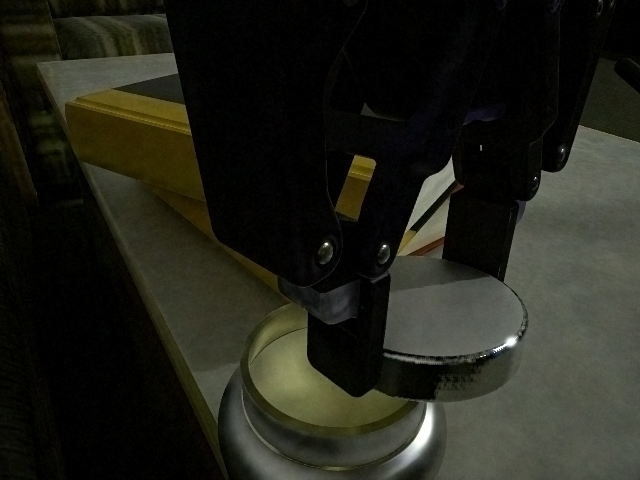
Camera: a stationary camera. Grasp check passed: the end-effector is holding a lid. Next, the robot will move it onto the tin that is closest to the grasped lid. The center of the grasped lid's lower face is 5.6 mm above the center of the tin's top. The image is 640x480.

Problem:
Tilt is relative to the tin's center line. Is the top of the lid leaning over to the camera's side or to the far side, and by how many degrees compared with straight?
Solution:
To the far side, 7 degrees.
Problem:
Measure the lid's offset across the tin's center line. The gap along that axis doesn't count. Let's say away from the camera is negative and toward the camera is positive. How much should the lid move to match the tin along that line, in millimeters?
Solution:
+8.0 mm
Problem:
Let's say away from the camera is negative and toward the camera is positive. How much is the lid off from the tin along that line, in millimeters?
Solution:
-8.0 mm
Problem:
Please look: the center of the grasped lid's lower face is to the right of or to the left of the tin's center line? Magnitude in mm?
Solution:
right, 25.4 mm
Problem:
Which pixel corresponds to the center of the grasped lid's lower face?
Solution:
[416, 333]
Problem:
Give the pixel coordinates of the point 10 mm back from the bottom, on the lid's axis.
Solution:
[418, 306]
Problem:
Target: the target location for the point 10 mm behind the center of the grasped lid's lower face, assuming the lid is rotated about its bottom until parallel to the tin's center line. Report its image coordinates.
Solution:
[420, 309]
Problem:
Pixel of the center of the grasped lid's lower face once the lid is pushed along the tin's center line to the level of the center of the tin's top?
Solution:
[414, 346]
